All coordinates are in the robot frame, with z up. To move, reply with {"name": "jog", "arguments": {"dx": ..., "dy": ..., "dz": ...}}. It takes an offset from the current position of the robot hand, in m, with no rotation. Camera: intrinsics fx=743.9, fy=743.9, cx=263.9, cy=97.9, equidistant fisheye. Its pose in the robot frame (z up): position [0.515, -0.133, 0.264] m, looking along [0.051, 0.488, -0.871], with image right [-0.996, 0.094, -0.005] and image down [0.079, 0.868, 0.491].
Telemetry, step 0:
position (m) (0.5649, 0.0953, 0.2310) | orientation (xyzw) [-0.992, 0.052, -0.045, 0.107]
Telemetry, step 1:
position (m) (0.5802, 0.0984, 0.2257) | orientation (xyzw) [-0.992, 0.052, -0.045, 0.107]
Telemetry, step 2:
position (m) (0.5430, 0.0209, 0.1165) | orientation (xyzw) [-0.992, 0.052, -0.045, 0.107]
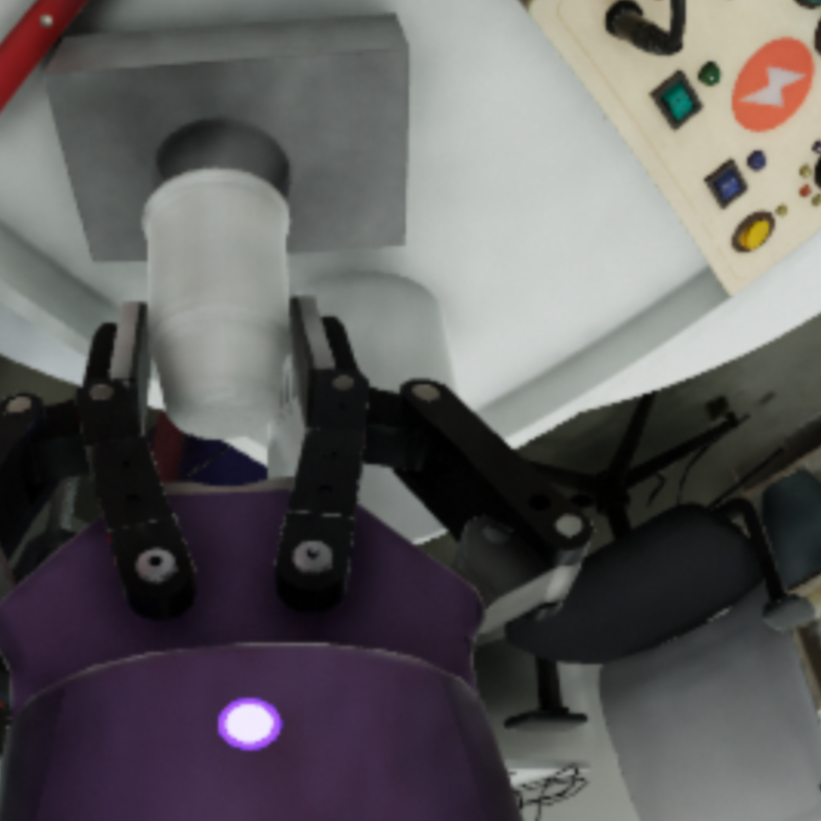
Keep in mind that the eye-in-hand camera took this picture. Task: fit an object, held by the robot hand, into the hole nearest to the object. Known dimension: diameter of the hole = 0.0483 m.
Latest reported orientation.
[-0.992, 0.052, -0.045, 0.107]
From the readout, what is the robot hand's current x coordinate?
0.5430 m
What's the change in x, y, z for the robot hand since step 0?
(-0.0219, -0.0744, -0.1145)
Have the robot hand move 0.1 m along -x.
{"name": "jog", "arguments": {"dx": -0.1000, "dy": 0.0000, "dz": 0.0000}}
